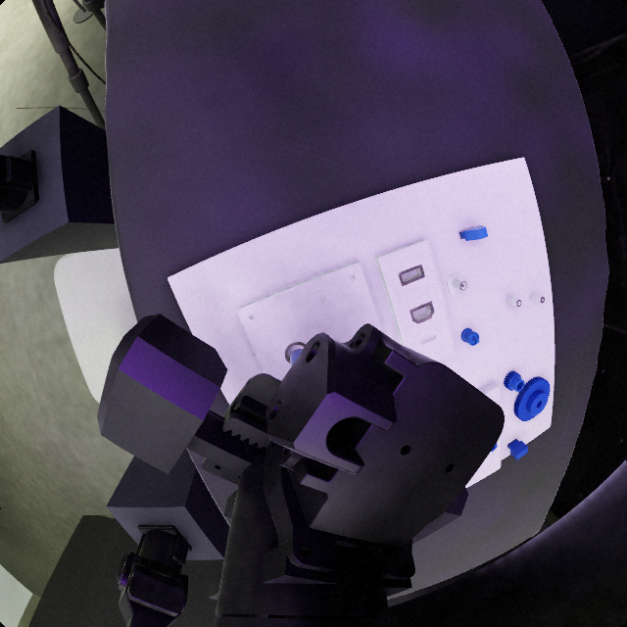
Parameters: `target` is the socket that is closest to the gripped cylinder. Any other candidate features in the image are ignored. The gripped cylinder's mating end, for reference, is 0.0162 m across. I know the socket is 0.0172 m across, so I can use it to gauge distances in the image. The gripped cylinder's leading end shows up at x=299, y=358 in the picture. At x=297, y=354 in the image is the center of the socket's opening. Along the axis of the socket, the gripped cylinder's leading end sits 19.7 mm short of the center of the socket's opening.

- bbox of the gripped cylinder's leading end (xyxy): [289, 348, 309, 367]
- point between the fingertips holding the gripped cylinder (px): x=305, y=372
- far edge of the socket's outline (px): x=298, y=363
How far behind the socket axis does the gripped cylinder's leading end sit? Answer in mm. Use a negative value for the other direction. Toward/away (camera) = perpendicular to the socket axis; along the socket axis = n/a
-4.0
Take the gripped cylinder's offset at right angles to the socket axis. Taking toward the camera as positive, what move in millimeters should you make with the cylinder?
-4.0 mm
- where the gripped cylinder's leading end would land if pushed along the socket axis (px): x=298, y=349
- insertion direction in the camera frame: [-0.11, -0.24, 0.97]
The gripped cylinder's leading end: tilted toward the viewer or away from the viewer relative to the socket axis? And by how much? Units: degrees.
Unclear from this view: probably between 6° toward and 29° away. A closer look or another angle would help.
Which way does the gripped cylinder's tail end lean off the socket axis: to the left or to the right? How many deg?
Unclear from this view: probably between 9° left and 25° right. A closer look or another angle would help.
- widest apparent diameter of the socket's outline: 20 px
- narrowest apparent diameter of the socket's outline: 18 px
